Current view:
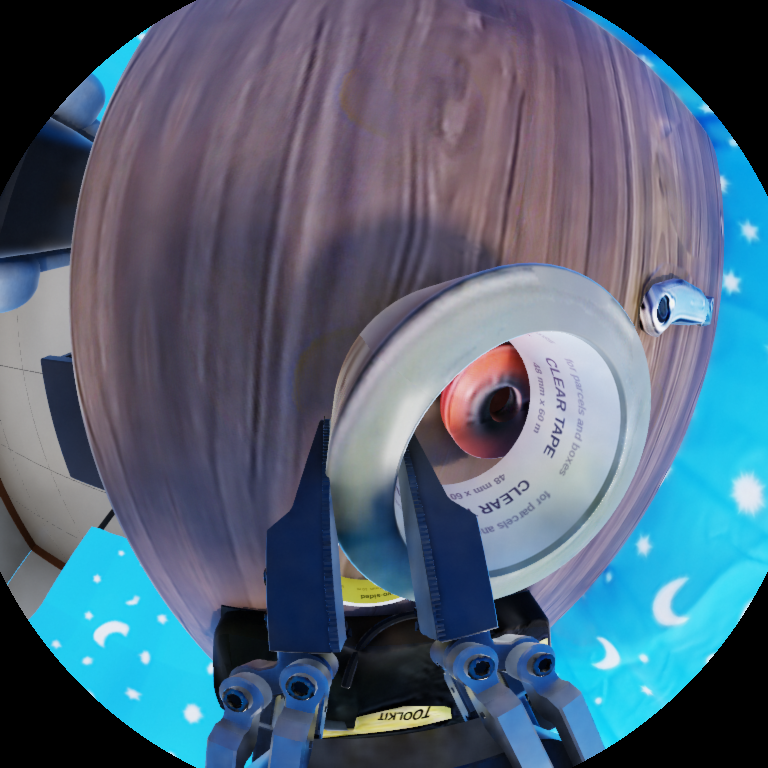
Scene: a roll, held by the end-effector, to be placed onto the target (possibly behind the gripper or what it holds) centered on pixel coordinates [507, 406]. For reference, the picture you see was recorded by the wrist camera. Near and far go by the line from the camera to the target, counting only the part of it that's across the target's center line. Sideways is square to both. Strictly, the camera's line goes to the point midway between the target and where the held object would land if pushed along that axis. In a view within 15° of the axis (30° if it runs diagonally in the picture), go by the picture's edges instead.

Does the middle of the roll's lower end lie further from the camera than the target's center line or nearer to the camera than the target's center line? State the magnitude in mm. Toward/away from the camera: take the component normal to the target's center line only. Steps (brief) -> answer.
Leading end at (458, 410), target at (507, 406)
Gap along the axis ≈ 8.8 mm
Pushed straight on, it lands at (452, 402)
Its miss has a component of 43.5 px nearer to the camera
Scale that way ≈ 1.57 px/mm
Offset = 43.5 / 1.57 = 27.7 mm
=> 27.7 mm nearer
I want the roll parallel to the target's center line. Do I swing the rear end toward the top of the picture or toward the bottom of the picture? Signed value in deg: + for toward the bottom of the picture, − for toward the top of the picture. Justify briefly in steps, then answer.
Leading end at (458, 410)
50 mm back along its center line: (512, 457)
If it were straight, that would be at (510, 470)
The difference has a component of 11.1 px toward the top of the picture
At about 3.06 px/mm, that's 11.1 / 3.06 = 3.6 mm
Its rear end leans asin(3.6 / 50) = 4° that way, so its leading end points toward the bottom of the picture
=> 4
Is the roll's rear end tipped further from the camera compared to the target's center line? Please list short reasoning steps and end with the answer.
If it were straight, the roll would be seen about 33° from end-on
It's seen about 29° from end-on
Its rear end leans 33 - 29 = 4° nearer to the camera, so its leading end points further from the camera
=> no
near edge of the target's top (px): (468, 367)
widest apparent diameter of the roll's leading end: 236 px
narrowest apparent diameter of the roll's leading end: 210 px
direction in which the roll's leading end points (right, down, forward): [-0.13, -0.23, 0.97]
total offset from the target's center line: 33.1 mm
